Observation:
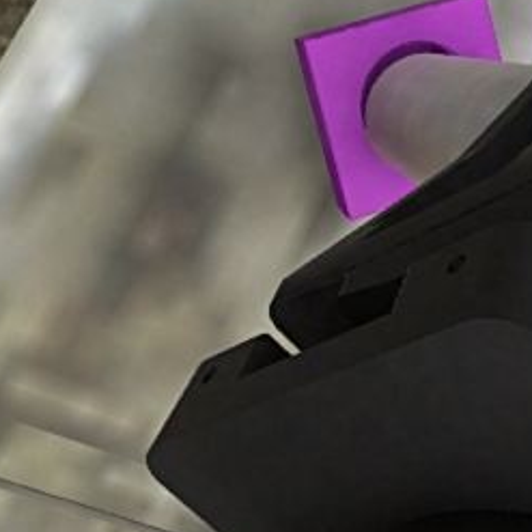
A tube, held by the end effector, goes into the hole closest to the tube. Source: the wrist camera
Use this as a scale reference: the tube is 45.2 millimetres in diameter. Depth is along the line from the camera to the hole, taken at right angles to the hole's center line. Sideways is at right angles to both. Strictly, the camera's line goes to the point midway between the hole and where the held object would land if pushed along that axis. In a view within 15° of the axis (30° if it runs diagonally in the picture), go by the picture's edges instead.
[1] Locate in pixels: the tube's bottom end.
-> [425, 114]
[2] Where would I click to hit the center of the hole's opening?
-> [421, 102]
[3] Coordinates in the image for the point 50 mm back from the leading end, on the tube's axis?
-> [472, 131]
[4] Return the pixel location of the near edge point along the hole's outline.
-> [365, 79]
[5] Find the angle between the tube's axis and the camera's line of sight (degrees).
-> 18°
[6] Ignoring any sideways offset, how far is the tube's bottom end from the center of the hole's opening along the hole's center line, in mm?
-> Hard to tell at this size: probably 0 to 8 mm. A closer look would help.
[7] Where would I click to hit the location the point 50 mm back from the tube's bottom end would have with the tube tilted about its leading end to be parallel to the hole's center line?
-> [470, 133]
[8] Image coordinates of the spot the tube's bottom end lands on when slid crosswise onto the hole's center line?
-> [423, 103]
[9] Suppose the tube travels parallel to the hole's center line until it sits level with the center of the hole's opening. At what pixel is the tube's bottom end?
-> [422, 113]
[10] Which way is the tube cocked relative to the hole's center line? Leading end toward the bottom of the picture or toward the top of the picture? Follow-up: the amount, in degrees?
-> down, 1°
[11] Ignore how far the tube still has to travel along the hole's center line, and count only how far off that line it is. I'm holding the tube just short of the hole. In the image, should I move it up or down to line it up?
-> up
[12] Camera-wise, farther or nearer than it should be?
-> Farther
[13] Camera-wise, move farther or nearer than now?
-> Nearer
